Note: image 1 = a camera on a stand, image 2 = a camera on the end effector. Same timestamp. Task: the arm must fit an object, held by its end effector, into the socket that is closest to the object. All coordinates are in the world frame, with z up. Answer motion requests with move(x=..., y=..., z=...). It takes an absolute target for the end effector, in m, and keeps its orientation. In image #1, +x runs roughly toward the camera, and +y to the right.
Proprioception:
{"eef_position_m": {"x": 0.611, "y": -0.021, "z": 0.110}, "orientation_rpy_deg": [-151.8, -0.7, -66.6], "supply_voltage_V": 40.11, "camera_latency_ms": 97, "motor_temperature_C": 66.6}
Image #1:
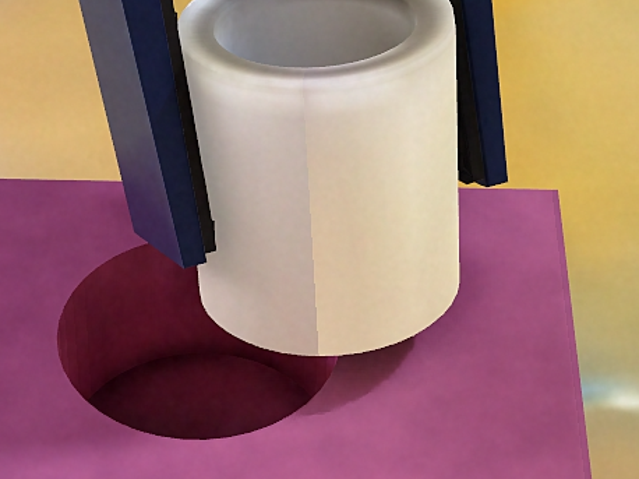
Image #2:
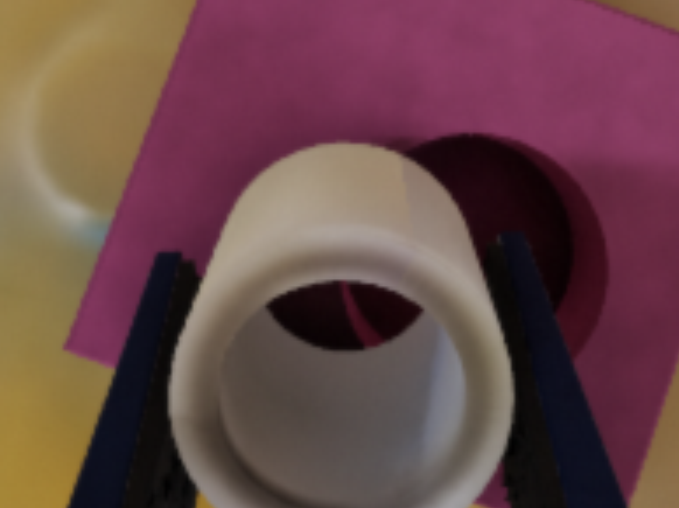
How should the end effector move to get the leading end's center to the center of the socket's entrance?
move(x=0.618, y=-0.042, z=0.105)

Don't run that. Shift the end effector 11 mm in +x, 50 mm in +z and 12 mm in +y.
move(x=0.622, y=-0.009, z=0.160)
